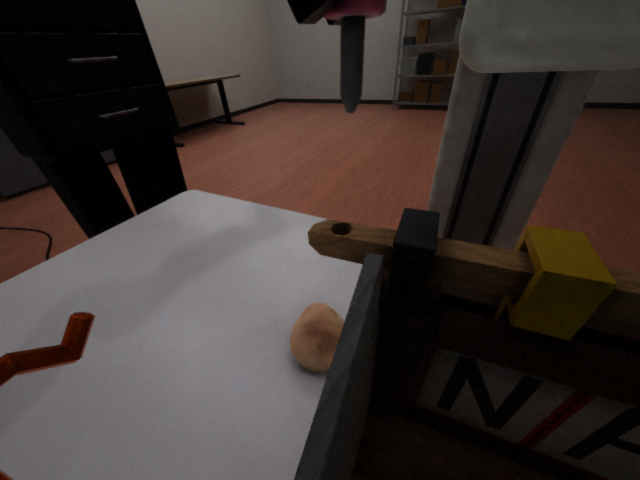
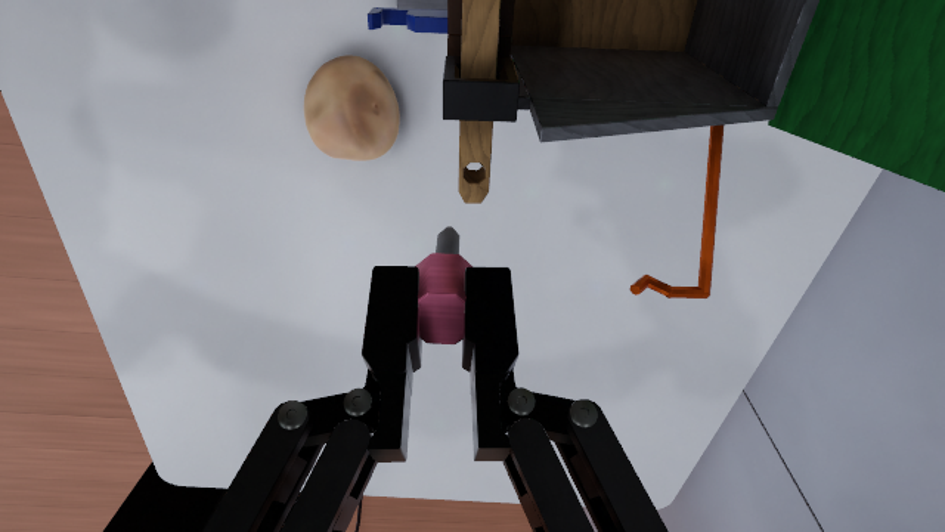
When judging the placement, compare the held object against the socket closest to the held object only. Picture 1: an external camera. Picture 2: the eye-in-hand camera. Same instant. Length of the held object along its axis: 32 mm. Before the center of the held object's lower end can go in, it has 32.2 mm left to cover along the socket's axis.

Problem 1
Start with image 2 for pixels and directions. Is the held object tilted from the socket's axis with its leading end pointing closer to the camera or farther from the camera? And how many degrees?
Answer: Farther, 1 degree
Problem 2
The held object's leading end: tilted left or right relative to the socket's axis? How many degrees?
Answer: Right, 1 degree
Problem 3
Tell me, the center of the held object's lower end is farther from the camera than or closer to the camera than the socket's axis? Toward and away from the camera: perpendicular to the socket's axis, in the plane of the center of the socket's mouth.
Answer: Closer
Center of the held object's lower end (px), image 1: x=350, y=112
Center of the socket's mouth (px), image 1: x=341, y=228
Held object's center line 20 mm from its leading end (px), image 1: x=353, y=10
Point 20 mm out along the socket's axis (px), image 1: x=341, y=166
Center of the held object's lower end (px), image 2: x=449, y=229
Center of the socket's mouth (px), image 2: x=474, y=173
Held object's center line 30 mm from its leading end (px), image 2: x=442, y=313
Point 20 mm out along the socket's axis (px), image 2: x=475, y=207
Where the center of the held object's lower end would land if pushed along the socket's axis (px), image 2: x=452, y=170
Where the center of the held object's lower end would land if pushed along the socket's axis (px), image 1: x=349, y=218
